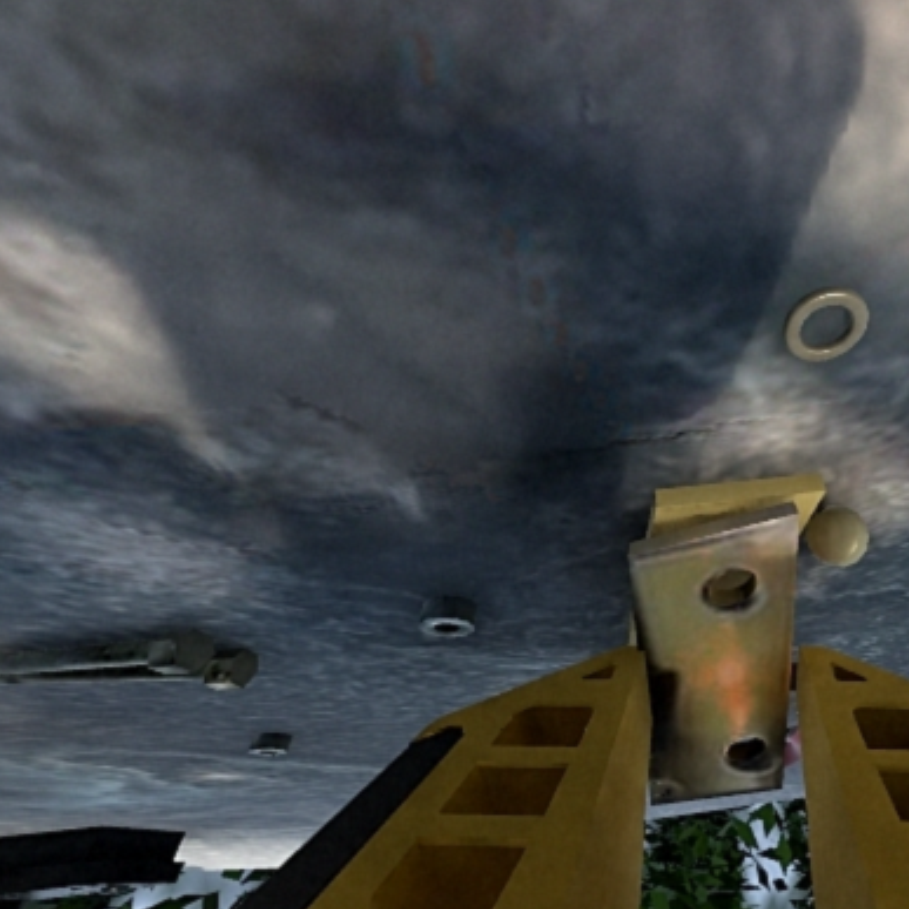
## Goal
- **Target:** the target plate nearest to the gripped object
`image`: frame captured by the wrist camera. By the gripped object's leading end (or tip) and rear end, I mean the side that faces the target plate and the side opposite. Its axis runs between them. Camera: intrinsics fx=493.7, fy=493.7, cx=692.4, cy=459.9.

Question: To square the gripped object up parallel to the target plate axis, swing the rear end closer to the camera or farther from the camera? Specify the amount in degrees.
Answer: 26.1° farther
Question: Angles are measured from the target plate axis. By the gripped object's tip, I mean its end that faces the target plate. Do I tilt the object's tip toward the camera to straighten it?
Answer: Yes.
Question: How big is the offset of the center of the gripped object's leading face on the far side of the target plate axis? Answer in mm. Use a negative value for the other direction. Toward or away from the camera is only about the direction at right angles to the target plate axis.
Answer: -0.4
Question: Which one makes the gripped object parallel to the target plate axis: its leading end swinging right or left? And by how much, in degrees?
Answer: 2.2° left
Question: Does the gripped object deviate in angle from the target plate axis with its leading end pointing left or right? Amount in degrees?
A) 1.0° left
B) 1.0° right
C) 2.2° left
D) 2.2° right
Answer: D
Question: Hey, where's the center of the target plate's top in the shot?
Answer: (703, 591)
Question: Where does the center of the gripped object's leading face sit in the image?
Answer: (712, 667)
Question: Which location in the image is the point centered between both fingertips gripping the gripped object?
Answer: (723, 661)
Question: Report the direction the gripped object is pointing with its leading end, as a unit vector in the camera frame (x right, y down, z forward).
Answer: [-0.02, -0.42, 0.91]
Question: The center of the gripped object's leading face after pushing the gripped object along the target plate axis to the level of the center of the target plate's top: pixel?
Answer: (703, 590)
